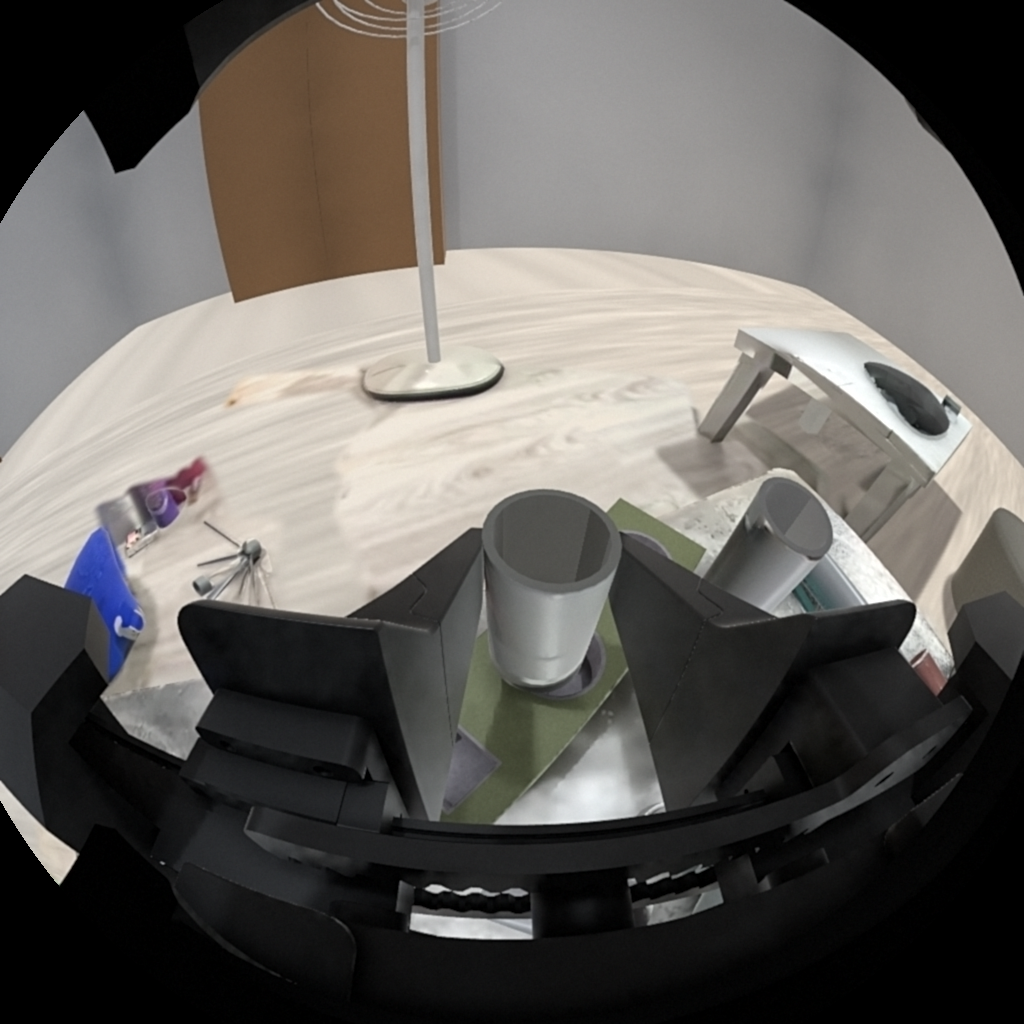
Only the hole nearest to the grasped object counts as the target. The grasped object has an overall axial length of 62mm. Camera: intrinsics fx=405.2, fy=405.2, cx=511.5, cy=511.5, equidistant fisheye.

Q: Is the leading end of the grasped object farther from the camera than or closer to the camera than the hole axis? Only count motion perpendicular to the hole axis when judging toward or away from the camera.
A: Closer
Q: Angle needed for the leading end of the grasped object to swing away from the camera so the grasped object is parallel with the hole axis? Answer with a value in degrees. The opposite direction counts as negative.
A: 2.4
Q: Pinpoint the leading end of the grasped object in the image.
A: x=535, y=650
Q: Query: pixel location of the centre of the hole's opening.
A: x=556, y=653
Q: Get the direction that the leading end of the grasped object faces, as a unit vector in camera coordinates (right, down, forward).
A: [-0.02, 0.71, 0.70]
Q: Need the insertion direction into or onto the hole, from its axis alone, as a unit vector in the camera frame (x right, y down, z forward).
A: [-0.01, 0.68, 0.73]
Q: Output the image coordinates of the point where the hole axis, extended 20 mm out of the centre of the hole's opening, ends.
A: x=561, y=630
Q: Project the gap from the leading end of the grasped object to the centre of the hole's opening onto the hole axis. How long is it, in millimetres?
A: 10.4 mm
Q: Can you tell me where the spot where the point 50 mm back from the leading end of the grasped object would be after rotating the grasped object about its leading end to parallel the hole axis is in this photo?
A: x=546, y=573
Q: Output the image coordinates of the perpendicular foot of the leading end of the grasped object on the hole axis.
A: x=559, y=642
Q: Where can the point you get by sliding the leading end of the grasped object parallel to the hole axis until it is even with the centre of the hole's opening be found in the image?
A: x=534, y=661
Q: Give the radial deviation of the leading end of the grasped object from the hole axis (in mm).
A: 9.2 mm
